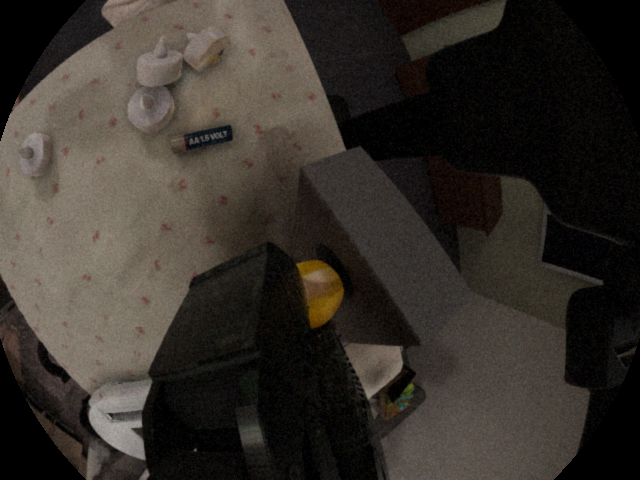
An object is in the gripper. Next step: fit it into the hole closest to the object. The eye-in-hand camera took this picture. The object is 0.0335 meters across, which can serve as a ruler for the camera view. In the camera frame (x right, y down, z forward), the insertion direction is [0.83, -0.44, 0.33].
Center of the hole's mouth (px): [333, 272]
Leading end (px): [334, 275]
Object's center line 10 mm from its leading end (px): [319, 286]
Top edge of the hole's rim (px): [317, 244]
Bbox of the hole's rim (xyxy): [316, 243, 353, 299]
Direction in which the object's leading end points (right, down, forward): [0.78, -0.53, 0.33]
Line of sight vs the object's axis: 73 deg
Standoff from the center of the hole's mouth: 4.0 mm
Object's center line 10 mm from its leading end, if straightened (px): [318, 284]
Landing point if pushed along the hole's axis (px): [340, 271]

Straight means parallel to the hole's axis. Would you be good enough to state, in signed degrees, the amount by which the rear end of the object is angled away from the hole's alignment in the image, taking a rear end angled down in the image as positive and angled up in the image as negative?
+6°

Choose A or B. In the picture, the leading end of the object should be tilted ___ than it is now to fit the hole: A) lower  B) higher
A

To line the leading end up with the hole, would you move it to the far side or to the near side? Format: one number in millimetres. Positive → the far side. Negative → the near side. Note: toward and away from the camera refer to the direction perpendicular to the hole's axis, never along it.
10.0
